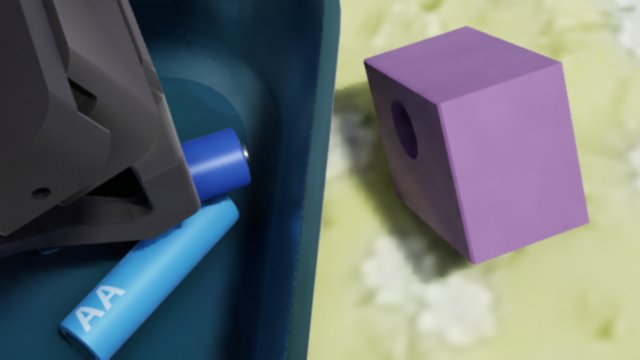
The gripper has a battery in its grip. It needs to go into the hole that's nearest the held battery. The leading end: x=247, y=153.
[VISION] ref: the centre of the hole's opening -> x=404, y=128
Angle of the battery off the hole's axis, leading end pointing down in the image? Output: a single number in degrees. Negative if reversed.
0
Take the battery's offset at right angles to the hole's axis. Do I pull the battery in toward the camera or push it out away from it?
Pull it in toward the camera, 5 mm.
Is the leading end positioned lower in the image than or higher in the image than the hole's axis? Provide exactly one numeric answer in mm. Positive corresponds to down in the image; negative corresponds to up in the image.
-6
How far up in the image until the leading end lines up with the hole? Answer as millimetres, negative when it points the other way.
-6
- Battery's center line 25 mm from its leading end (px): x=142, y=188
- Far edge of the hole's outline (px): x=396, y=131
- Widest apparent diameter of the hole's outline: 65 px
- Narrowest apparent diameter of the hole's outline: 17 px
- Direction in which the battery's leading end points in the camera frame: [0.93, -0.32, 0.18]
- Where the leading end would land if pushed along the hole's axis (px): x=391, y=105
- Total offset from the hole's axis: 8 mm
